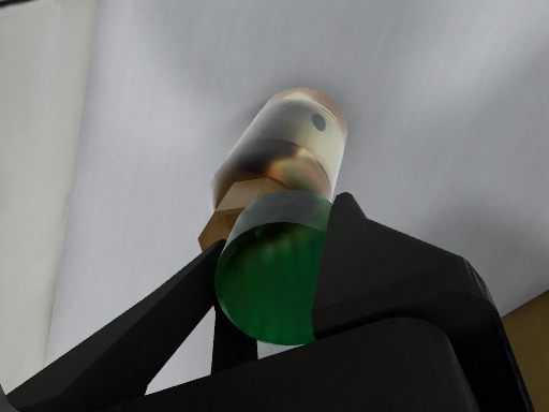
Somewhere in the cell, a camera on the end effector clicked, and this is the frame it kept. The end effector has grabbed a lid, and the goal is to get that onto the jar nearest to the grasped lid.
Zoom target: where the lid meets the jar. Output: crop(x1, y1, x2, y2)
crop(80, 82, 410, 412)
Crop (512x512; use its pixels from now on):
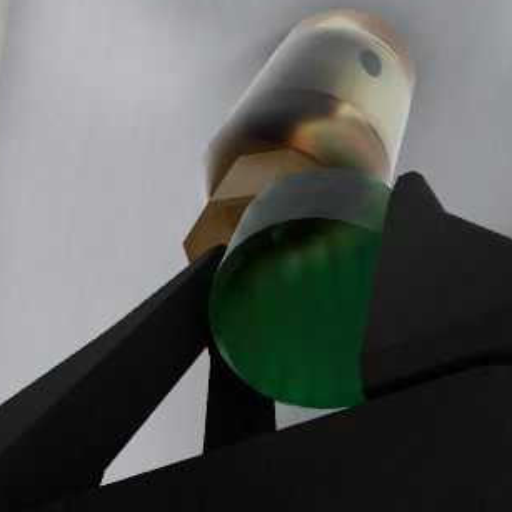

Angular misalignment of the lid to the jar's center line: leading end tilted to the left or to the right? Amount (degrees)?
left, 2 degrees

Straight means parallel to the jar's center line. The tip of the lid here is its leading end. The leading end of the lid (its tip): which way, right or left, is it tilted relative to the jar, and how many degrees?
Left, 2°

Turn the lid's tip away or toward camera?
toward

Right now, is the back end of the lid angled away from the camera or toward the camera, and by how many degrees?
Toward the camera, 8 degrees

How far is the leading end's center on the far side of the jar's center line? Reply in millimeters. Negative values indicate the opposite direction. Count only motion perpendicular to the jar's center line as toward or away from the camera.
-10

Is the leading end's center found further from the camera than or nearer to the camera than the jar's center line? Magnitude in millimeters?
nearer, 10 mm

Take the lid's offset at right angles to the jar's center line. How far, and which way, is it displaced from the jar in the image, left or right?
11 mm right

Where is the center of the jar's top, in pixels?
(256, 261)

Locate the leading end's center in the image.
(330, 257)

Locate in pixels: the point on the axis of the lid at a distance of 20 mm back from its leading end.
(317, 315)

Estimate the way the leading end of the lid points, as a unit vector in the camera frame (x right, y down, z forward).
[0.12, -0.35, 0.93]

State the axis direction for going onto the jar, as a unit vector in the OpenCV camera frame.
[0.21, -0.45, 0.87]

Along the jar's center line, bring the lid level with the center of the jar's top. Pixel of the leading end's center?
(335, 243)

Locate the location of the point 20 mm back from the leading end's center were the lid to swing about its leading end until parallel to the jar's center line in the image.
(305, 328)
